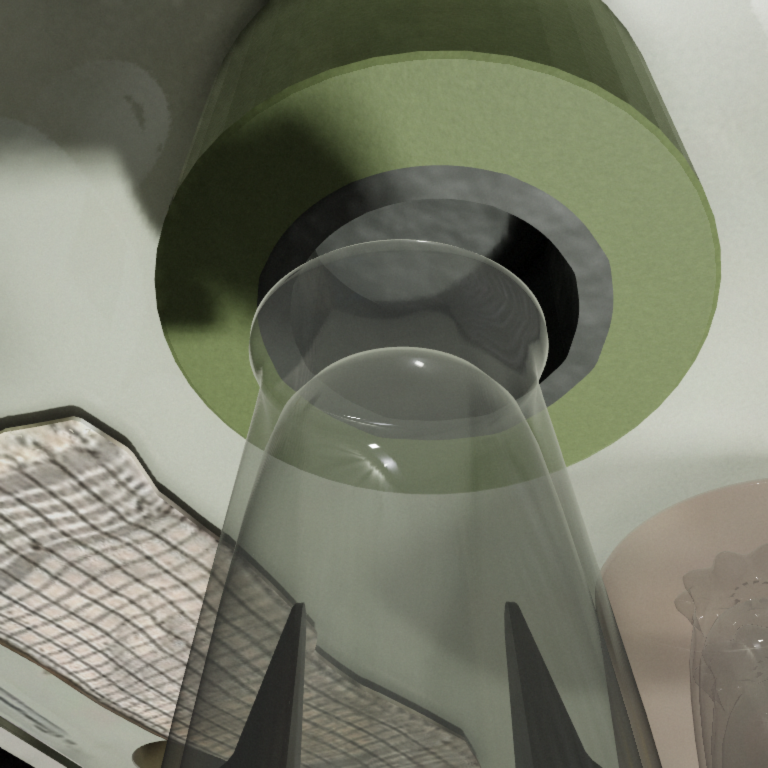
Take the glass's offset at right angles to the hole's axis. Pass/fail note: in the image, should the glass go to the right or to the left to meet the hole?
To the right
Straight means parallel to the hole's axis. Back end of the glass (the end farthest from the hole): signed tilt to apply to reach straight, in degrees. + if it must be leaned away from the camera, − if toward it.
-8°
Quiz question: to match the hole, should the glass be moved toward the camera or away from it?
Away from it
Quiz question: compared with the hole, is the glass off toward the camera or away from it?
Toward it
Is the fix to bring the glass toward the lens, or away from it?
Away from the lens, 6 mm.
